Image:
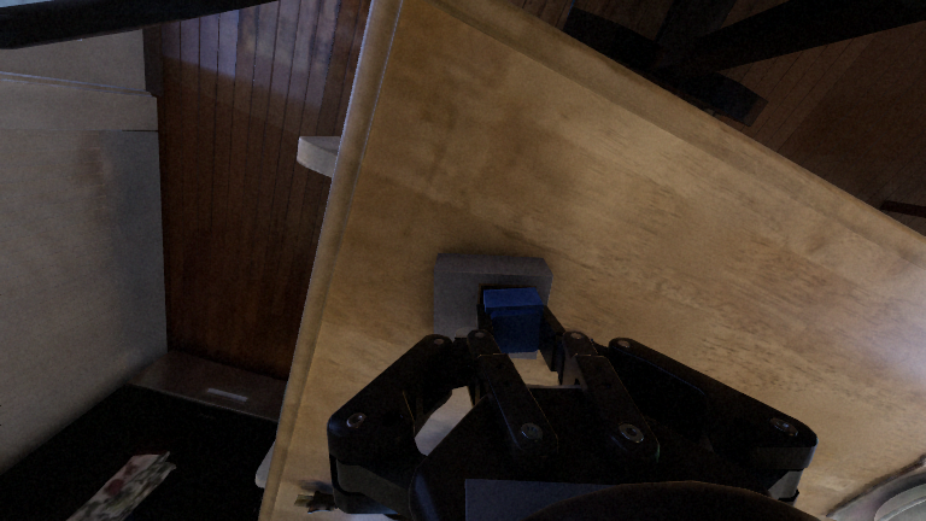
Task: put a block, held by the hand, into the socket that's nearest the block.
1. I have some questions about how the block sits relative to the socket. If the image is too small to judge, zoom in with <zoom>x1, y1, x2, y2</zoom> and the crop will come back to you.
<zoom>430, 240, 560, 370</zoom>
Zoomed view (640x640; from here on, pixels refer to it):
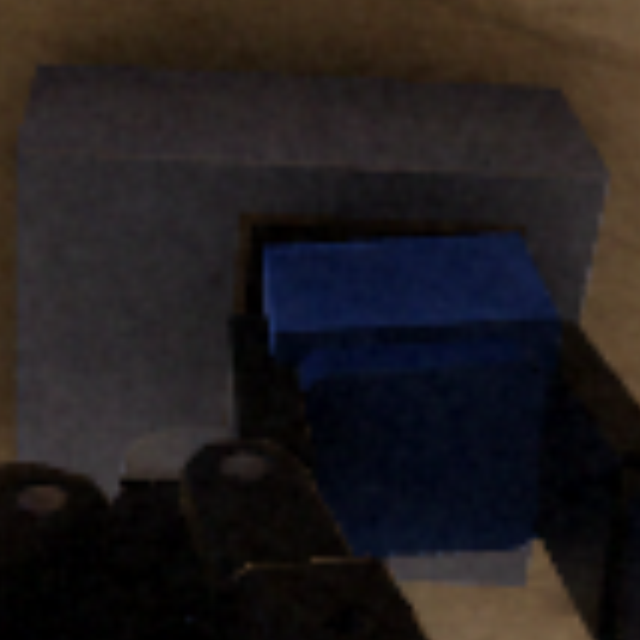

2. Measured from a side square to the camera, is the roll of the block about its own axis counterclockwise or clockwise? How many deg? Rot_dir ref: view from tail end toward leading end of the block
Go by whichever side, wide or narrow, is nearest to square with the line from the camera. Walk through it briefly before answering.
Across its leading end, its midline runs from (266, 352) to (516, 339)
Square to the camera, that would run from (270, 373) to (514, 317)
So it's rolled about 12° clockwise
Answer: clockwise, 12 deg

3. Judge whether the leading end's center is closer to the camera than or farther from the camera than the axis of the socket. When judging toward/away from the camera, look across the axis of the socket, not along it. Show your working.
Leading end at (391, 345), socket at (368, 336)
Gap along the axis ≈ 5.9 mm
Pushed straight in, it lands at (385, 319)
Its miss has a component of 13.7 px closer to the camera
Scale that way ≈ 6.23 px/mm
Offset = 13.7 / 6.23 = 2.2 mm
Answer: closer

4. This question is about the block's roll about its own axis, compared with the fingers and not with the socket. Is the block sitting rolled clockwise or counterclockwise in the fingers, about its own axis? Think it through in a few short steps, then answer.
Across its leading end, its midline runs from (266, 352) to (516, 339)
Square in the fingers, that would run from (267, 343) to (515, 347)
So it's rolled about 5° counterclockwise
Answer: counterclockwise

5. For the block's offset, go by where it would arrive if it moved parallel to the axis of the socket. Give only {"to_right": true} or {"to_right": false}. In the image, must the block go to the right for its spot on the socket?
{"to_right": false}

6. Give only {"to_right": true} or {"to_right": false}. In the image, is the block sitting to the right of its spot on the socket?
{"to_right": true}

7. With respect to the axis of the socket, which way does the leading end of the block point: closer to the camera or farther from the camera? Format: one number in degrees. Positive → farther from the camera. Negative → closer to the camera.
1

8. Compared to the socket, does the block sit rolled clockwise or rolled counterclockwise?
counterclockwise

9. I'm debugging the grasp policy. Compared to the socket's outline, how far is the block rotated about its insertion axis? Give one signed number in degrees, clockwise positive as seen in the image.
-6°

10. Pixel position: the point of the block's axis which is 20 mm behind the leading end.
(417, 444)

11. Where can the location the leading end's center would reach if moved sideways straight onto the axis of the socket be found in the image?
(373, 363)

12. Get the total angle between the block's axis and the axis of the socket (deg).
1 deg
